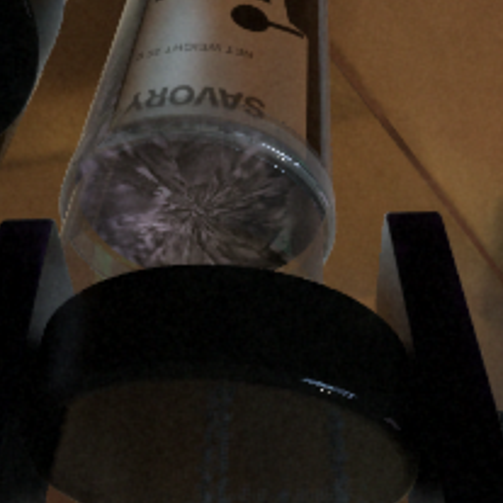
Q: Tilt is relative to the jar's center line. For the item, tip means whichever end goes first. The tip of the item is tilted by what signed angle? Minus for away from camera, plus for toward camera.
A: +4°
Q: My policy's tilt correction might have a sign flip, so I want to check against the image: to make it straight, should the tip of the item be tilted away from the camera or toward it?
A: The tip should be tilted away from the camera.
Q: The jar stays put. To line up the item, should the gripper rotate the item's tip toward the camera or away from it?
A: Rotate the tip 4° away from the camera.
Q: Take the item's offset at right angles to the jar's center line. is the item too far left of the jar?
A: no
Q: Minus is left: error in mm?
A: 6.2 mm
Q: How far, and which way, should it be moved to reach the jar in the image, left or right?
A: 6.2 mm left
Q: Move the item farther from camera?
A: Yes
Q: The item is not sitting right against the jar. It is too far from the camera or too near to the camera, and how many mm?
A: Too near to the camera, by 7.4 mm.
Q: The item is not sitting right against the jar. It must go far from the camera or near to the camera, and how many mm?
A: Far from the camera, by 7.4 mm.
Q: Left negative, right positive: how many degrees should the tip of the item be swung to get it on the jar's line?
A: 2°
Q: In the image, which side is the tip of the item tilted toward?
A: Left
